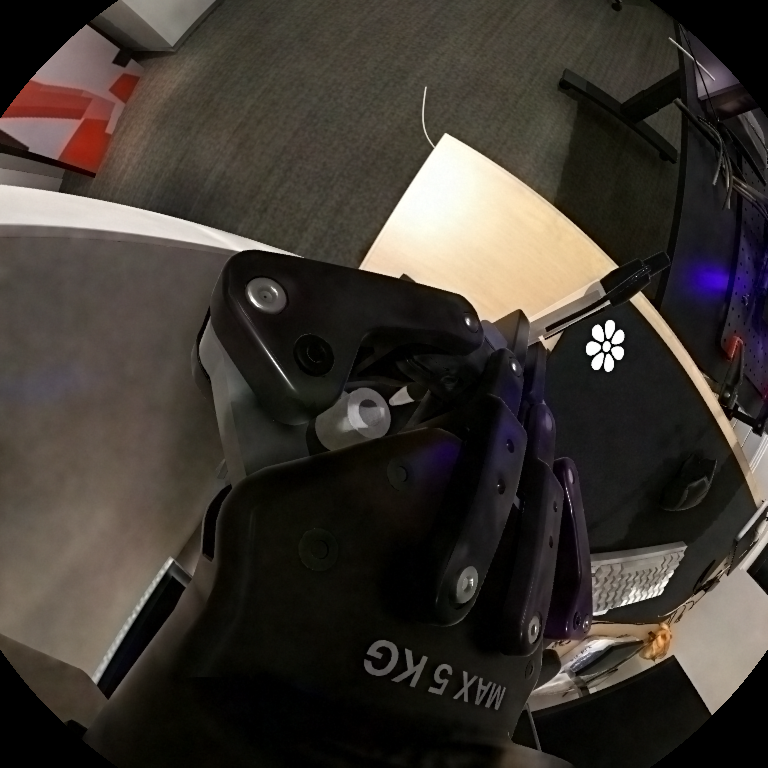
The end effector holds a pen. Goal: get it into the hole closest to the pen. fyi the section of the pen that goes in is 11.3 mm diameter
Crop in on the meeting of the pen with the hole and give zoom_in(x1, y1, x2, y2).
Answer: zoom_in(330, 360, 430, 460)
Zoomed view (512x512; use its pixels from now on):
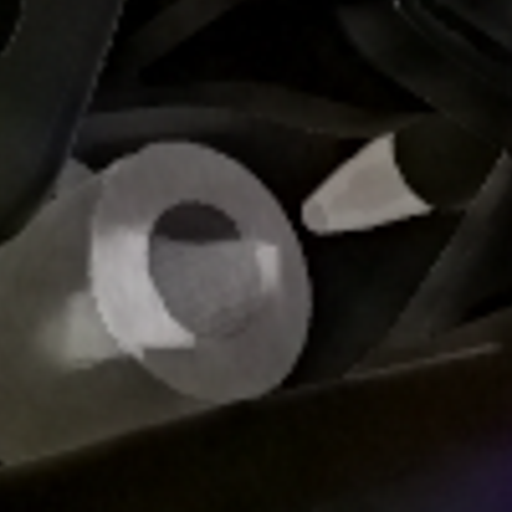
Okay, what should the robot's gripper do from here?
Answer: Shift the pen 4 mm away from the viewer. Then guide it straight in.
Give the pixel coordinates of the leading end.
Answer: (314, 217)
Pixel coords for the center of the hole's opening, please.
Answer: (205, 270)
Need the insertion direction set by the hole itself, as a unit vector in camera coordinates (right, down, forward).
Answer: [-0.63, 0.35, 0.69]
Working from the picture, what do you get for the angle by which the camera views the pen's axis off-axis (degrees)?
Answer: 47°
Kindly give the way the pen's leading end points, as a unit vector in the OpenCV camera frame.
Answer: [-0.64, 0.36, 0.68]
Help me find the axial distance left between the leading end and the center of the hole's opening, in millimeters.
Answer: 23 mm
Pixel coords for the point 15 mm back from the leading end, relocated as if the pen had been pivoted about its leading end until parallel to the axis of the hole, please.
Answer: (414, 168)
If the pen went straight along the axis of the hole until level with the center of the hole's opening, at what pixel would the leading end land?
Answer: (183, 280)
